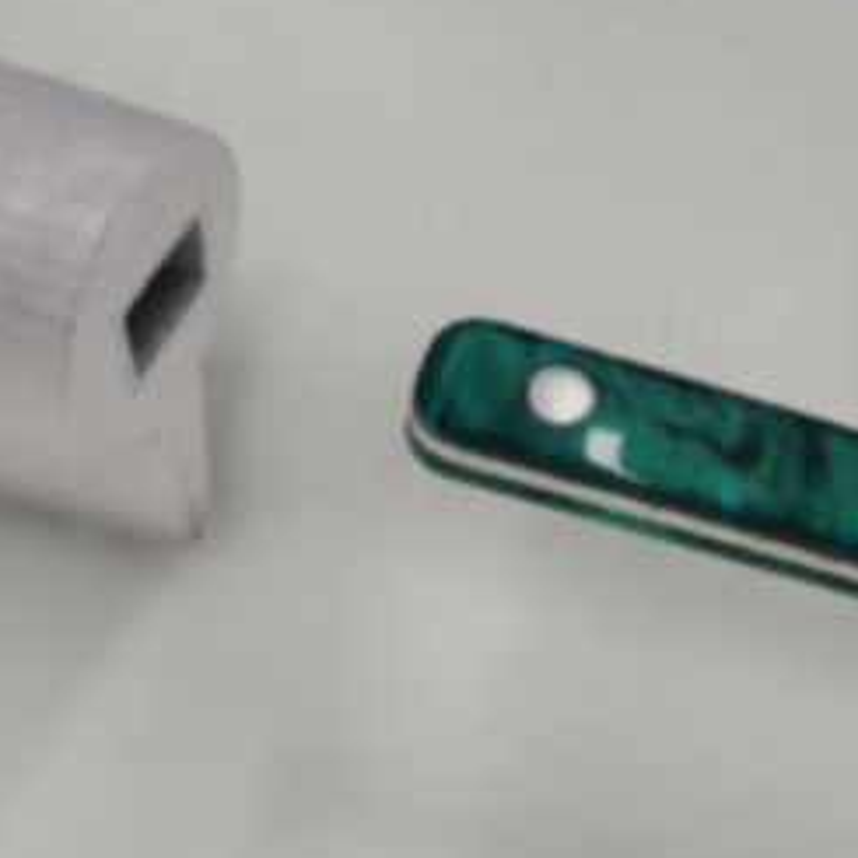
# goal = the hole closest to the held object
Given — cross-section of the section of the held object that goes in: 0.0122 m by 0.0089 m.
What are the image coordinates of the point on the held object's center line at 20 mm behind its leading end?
(640, 450)
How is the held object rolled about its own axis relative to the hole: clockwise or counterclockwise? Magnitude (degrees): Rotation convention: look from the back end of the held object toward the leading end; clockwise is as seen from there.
1° counterclockwise
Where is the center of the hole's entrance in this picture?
(168, 297)
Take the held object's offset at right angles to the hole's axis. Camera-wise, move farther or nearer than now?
Farther
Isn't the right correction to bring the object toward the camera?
No
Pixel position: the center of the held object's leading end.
(416, 382)
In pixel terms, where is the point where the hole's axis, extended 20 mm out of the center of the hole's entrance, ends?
(385, 366)
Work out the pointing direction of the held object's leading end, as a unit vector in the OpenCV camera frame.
[-0.95, -0.29, -0.04]
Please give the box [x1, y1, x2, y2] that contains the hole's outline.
[122, 211, 205, 384]
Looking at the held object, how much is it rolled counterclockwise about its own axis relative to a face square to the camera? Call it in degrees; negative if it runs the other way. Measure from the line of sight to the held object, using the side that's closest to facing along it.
-34
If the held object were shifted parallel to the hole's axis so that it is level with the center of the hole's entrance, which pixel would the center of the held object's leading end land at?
(145, 295)
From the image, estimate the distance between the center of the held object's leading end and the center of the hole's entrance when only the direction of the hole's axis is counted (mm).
23
